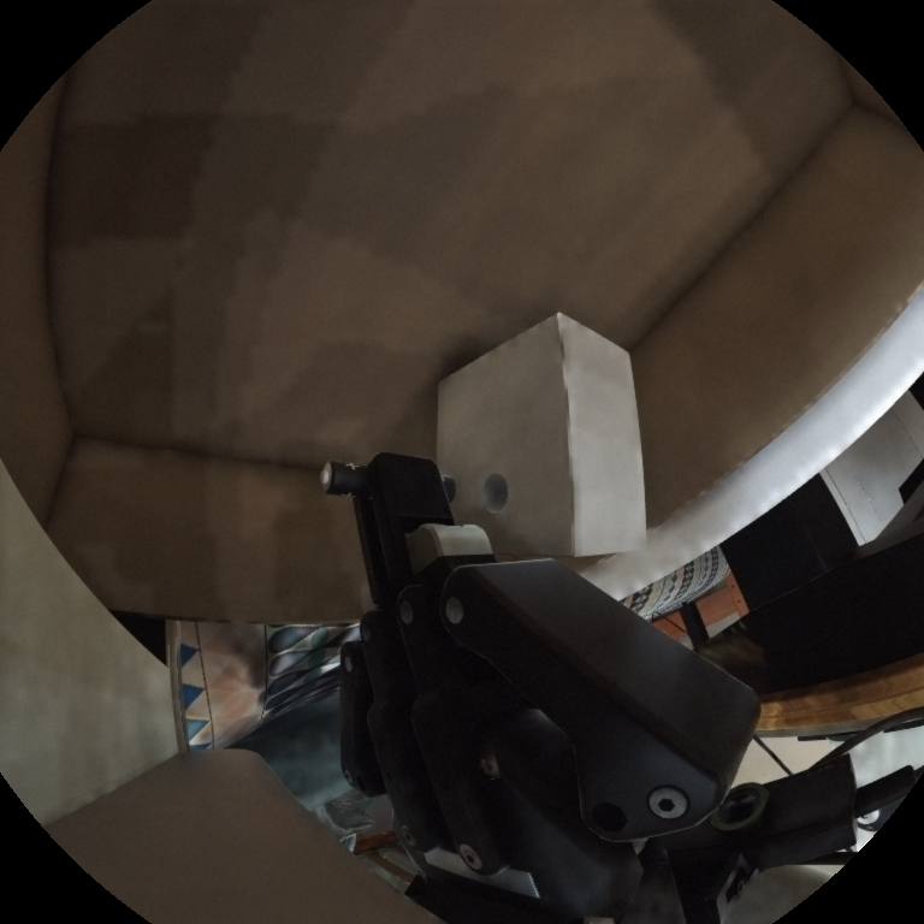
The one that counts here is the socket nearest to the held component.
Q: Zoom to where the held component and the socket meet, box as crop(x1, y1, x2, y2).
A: crop(400, 430, 530, 560)
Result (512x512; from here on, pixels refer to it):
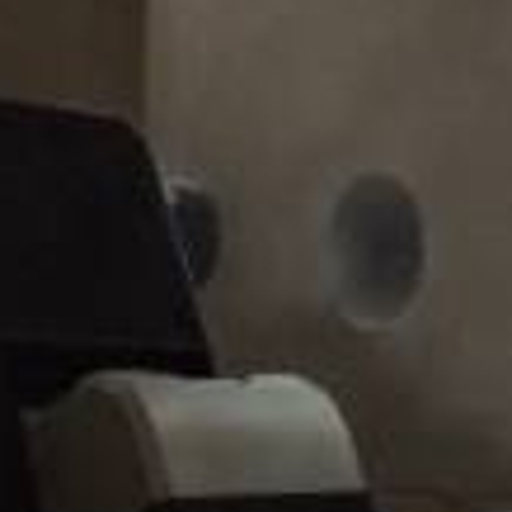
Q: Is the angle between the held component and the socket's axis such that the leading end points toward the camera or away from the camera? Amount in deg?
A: Away, 5 degrees
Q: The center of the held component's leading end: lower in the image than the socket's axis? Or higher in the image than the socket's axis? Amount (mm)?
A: Lower, 1 mm
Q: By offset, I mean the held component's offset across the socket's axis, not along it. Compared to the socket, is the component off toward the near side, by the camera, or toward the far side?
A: Toward the far side, 9 mm.
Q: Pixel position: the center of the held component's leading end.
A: (190, 241)
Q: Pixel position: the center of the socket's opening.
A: (371, 250)
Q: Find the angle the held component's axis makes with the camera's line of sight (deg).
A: 53 degrees
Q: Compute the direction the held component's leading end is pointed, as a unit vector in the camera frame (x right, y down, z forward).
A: [0.77, 0.13, 0.62]
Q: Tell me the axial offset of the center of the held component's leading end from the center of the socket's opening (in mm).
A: 12 mm
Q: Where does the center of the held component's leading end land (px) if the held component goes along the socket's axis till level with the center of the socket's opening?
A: (305, 251)
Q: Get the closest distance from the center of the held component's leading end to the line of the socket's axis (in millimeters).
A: 9 mm
